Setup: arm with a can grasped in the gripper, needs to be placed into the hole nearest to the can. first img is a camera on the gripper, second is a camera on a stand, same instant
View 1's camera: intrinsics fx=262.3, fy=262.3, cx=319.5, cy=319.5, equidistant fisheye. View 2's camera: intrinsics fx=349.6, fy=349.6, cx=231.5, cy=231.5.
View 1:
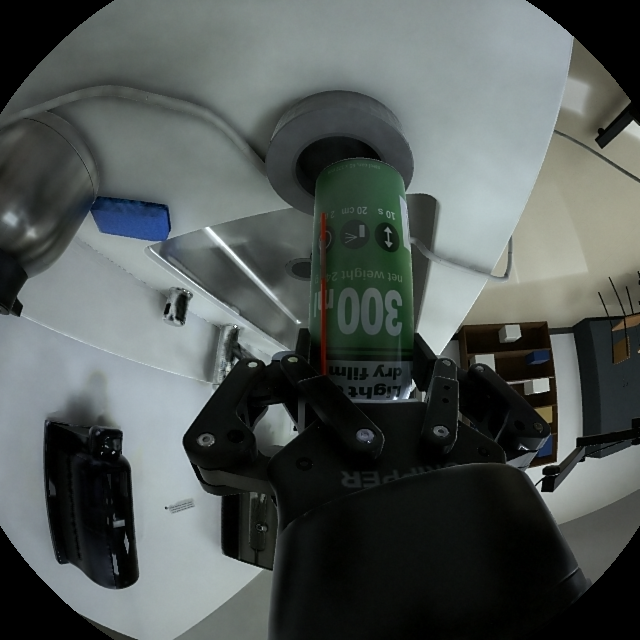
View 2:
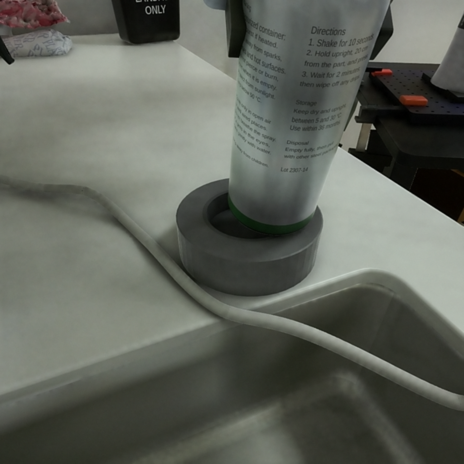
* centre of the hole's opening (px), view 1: (339, 172)
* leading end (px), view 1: (359, 184)
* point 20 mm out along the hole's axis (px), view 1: (338, 189)
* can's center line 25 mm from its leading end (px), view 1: (360, 211)
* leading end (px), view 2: (270, 203)
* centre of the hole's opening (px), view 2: (249, 211)
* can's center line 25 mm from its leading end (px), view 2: (275, 179)
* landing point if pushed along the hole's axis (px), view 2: (269, 212)
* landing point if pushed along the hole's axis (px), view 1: (359, 177)
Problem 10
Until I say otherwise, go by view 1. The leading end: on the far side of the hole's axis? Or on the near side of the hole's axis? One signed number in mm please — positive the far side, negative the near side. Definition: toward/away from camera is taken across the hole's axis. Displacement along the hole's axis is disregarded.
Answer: 4.8
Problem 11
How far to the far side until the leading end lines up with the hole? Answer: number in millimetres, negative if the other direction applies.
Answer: -4.8
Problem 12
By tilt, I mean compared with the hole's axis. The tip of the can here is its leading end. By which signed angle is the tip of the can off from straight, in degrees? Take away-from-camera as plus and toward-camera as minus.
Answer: -13.2°
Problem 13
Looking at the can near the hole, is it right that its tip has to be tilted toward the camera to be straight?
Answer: No
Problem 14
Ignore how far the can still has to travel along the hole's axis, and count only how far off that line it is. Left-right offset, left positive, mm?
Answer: -15.3 mm
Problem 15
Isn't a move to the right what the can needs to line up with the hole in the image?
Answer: No
